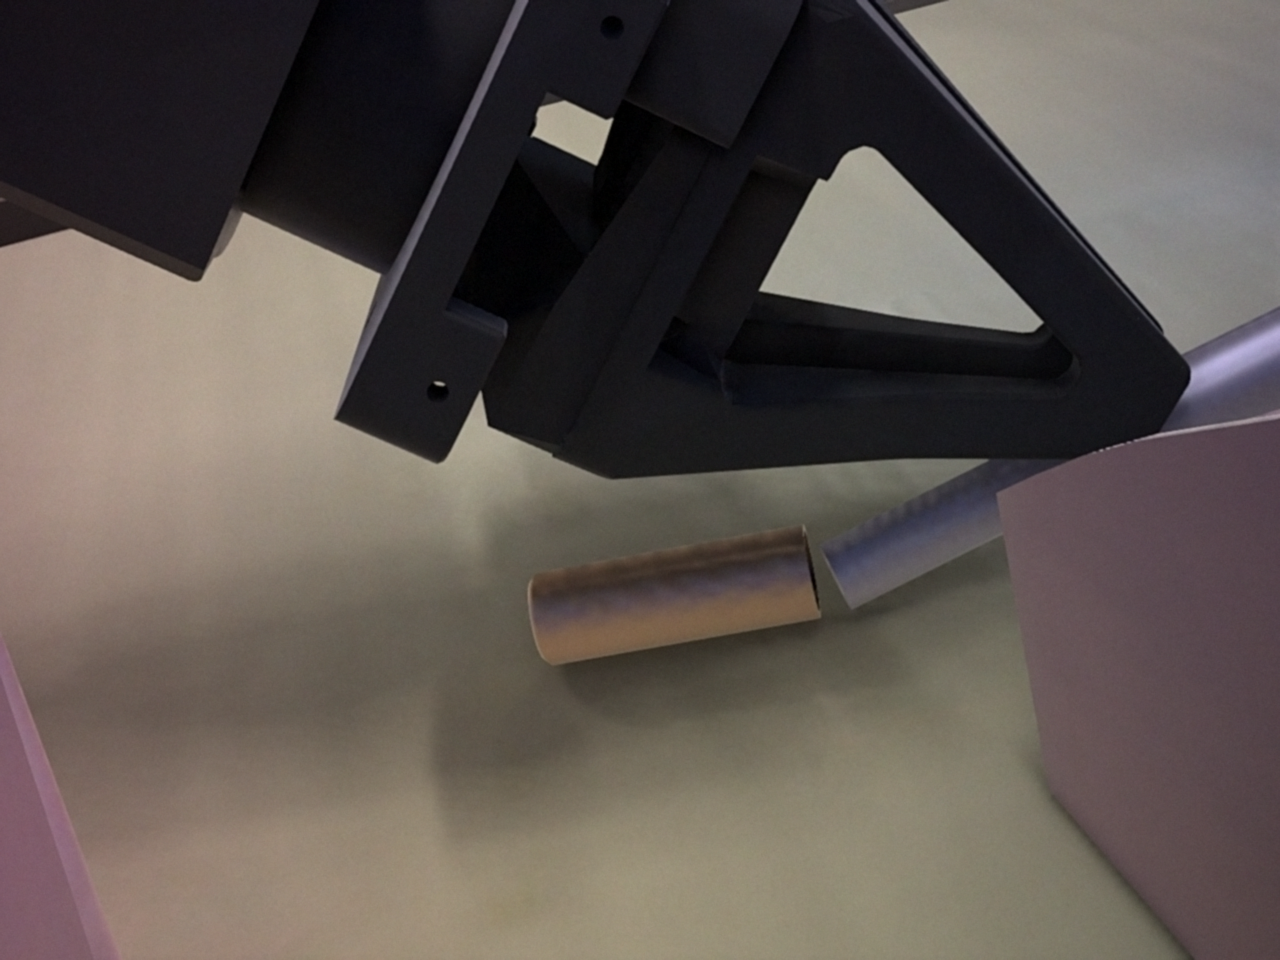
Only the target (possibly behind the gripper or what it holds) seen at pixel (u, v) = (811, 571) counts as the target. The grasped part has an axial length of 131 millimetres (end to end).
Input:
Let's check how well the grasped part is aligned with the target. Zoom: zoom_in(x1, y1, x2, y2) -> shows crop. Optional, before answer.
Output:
zoom_in(770, 410, 1100, 740)
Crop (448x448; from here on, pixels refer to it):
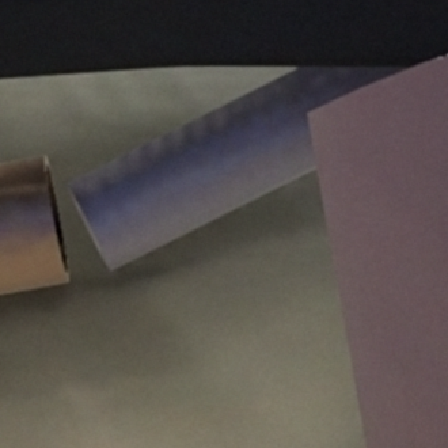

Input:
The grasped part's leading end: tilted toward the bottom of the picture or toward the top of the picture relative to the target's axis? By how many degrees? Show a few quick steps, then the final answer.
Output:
Leading end at [88, 227]
20 mm back along its center line: [264, 140]
If it were straight, that would be at [283, 192]
The difference has a component of 55.0 px toward the top of the picture
At about 9.89 px/mm, that's 55.0 / 9.89 = 5.6 mm
Its tail end leans asin(5.6 / 20) = 16° that way, so its leading end points toward the bottom of the picture
Answer: Down, 16°

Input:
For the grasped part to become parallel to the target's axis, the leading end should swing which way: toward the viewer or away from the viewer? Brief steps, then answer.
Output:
If it were straight, the grasped part would be seen about 87° from end-on
It's seen about 92° from end-on
Its tail end leans 92 - 87 = 5° away from the viewer, so its leading end points toward the viewer
Answer: Away

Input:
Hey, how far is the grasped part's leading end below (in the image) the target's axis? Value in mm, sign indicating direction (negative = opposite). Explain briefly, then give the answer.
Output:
Leading end at [88, 227], target at [56, 218]
Gap along the axis ≈ 2.9 mm
Pushed straight in, it lands at [59, 232]
Its miss has a component of 14.1 px toward the bottom of the picture
Scale that way ≈ 9.84 px/mm
Offset = 14.1 / 9.84 = 1.4 mm
Answer: 1.4
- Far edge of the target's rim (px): [60, 218]
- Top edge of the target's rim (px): [46, 163]
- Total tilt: 17°
